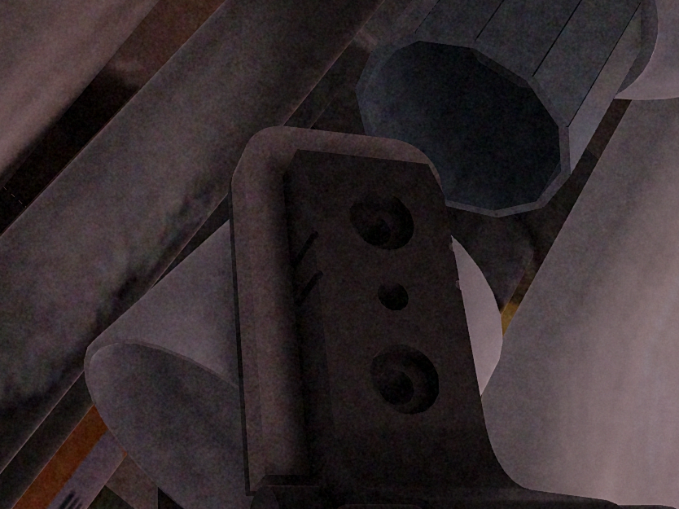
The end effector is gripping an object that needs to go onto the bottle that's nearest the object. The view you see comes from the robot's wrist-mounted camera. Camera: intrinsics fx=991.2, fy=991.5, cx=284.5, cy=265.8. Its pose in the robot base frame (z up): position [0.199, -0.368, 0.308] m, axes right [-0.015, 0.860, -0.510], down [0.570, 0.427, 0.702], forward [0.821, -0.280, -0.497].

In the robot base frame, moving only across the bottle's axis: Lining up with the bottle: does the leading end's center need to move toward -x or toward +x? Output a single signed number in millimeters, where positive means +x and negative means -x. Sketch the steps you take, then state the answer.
Move to the right ≈ -1.7 mm, along [0.24, 0.97, 0.00]
Move away from the viewer ≈ -0.6 mm, along [0.97, -0.24, 0.00]
x: -1.7 × 0.24 + -0.6 × 0.97 = -1.0 mm
=> -1.0

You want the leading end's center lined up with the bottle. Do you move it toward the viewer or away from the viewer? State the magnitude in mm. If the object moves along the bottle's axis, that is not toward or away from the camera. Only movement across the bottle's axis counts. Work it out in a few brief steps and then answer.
Leading end at [372, 284], bottle at [458, 131]
Gap along the axis ≈ 29.7 mm
Pushed straight on, it lands at [467, 139]
Its miss has a component of 2.9 px away from the viewer
Scale that way ≈ 4.66 px/mm
Offset = 2.9 / 4.66 = 0.6 mm
=> toward, 0.6 mm

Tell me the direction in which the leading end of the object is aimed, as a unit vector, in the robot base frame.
[0.05, 0.05, -1.00]

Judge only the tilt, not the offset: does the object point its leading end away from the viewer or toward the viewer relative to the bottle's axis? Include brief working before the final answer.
If it were straight, the object would be seen about 58° from end-on
It's seen about 56° from end-on
Its tail end leans 58 - 56 = 2° toward the viewer, so its leading end points away from the viewer
=> away

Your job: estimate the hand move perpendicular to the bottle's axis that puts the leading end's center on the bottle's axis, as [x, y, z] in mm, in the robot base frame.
[-1.0, -1.5, 0.0]

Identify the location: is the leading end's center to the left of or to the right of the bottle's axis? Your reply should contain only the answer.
right

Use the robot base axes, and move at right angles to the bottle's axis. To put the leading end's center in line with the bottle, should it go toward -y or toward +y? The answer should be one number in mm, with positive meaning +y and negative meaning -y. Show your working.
Move to the right ≈ -1.7 mm, along [0.24, 0.97, 0.00]
Move away from the viewer ≈ -0.6 mm, along [0.97, -0.24, 0.00]
y: -1.7 × 0.97 + -0.6 × -0.24 = -1.5 mm
=> -1.5

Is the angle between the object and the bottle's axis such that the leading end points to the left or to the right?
right

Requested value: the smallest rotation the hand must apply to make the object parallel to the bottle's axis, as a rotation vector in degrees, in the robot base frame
[-3, 3, 0]
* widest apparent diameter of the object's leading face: 293 px
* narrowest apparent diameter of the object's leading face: 163 px
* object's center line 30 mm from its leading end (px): [239, 455]
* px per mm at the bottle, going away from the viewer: 4.7
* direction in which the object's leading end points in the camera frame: [0.56, -0.65, 0.52]
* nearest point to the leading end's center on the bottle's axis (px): [362, 275]
